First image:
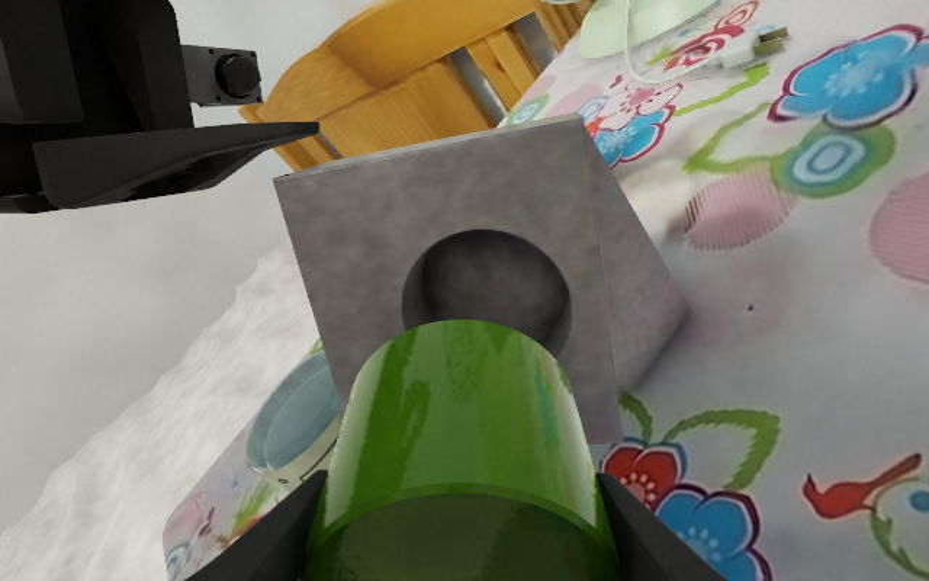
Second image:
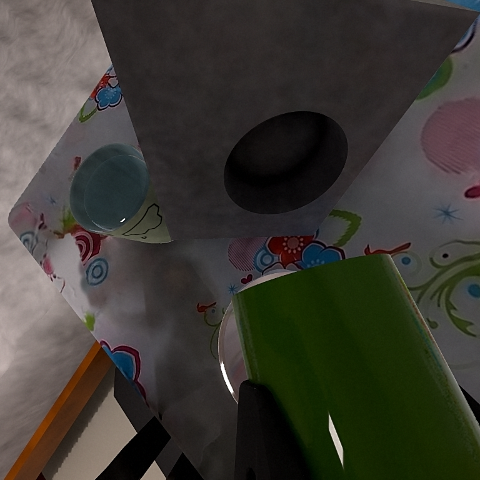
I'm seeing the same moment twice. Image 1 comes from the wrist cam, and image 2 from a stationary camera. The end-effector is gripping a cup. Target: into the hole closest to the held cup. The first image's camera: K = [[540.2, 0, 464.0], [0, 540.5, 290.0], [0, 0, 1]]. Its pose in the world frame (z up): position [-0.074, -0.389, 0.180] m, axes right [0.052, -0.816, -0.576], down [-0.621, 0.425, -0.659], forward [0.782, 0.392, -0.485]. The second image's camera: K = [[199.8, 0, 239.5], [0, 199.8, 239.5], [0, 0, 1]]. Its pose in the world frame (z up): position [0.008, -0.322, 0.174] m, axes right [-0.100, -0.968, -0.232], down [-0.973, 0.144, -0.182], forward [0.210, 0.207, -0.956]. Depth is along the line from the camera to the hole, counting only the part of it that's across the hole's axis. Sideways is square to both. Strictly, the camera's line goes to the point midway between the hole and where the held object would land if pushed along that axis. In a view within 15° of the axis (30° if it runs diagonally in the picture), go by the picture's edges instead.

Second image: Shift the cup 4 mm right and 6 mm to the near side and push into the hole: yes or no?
No. Tilt the cup's tail end 3° left and 11° to the near side, pivoting on its leading end. Then make that move, and push it straight in.
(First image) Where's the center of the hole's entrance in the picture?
(484, 313)
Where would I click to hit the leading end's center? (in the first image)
(462, 417)
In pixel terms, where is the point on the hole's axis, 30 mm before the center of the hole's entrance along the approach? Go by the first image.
(470, 357)
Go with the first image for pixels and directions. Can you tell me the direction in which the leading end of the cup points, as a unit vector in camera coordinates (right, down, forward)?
[0.00, -0.45, 0.89]
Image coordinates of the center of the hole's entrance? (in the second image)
(283, 175)
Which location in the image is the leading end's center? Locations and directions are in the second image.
(304, 281)
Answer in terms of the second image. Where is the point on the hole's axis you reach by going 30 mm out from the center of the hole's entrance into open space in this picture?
(302, 232)
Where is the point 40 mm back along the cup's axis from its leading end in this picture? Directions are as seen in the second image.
(354, 425)
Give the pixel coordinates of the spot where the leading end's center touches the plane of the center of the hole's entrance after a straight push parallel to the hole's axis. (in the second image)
(277, 188)
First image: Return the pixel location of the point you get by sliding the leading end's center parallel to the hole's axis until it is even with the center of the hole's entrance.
(485, 335)
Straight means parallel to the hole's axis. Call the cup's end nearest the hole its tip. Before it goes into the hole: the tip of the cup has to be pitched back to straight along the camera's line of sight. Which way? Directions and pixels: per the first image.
Away from the lens
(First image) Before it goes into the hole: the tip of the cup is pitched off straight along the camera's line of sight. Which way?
Toward the lens
